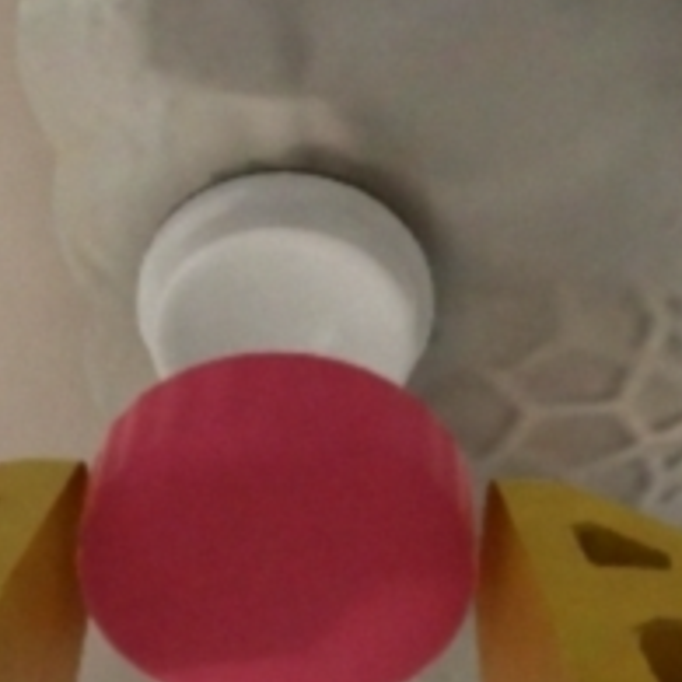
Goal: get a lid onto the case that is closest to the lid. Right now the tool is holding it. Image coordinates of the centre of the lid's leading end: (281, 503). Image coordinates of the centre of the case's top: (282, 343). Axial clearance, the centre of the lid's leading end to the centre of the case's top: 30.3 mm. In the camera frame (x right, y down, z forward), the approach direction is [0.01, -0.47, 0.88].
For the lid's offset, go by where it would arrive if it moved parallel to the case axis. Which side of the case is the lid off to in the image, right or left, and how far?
Right, 0.7 mm
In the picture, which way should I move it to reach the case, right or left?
left
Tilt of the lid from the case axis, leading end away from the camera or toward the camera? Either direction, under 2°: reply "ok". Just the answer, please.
ok
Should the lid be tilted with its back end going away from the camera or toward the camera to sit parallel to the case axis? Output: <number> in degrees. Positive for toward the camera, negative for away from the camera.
0
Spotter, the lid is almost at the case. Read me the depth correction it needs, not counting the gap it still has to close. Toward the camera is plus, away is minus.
-8.1 mm
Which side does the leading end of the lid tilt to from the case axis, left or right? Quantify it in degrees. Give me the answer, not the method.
0°
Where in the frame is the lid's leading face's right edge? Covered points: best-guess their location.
(472, 514)
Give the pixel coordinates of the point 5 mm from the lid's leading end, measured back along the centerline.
(278, 553)
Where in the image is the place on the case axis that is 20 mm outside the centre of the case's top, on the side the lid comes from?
(272, 487)
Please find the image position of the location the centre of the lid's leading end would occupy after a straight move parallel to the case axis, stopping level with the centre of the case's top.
(293, 274)
